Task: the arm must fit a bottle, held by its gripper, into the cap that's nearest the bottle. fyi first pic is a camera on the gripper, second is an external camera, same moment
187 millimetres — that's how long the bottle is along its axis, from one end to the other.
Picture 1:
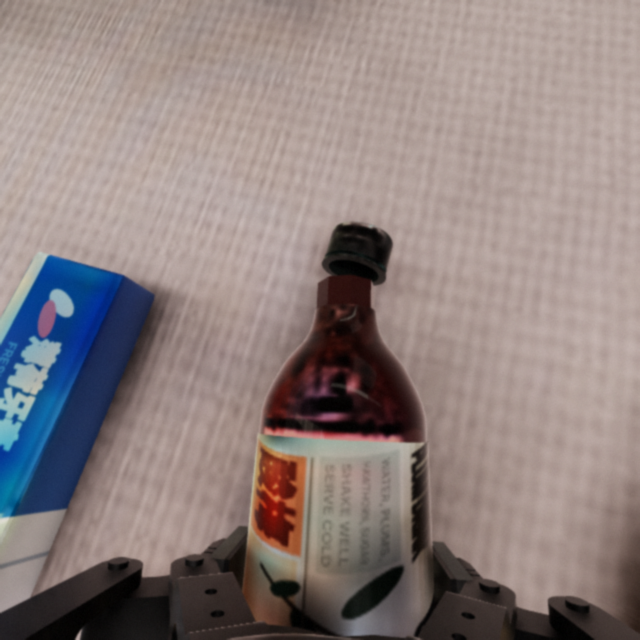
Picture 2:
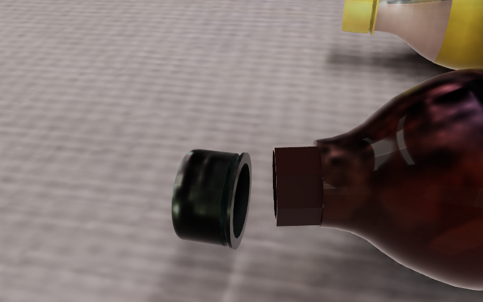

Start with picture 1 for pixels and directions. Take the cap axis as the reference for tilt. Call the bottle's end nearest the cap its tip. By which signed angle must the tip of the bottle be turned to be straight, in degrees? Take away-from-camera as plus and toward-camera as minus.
-2°
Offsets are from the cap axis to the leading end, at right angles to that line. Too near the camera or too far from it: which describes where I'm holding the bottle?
Too near the camera.
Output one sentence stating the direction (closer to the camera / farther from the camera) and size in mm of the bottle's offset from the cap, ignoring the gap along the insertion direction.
The bottle is 8.6 mm closer to the camera.
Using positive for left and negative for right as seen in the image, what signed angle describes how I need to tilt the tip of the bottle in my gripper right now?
-13°
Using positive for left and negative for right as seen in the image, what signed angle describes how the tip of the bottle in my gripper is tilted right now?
13°
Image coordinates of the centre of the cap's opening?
(353, 271)
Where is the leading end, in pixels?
(346, 285)
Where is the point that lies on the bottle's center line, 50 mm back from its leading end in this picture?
(342, 407)
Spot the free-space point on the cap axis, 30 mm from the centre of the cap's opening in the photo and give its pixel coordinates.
(336, 334)
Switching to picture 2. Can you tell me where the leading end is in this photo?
(274, 184)
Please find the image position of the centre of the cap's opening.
(241, 200)
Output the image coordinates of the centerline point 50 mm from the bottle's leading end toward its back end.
(449, 178)
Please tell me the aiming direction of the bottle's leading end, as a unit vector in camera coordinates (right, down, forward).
[-1.00, 0.04, 0.03]
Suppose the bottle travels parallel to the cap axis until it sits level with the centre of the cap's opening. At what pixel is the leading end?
(240, 180)
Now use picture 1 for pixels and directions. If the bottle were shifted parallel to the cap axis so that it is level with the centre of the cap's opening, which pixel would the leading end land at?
(352, 263)
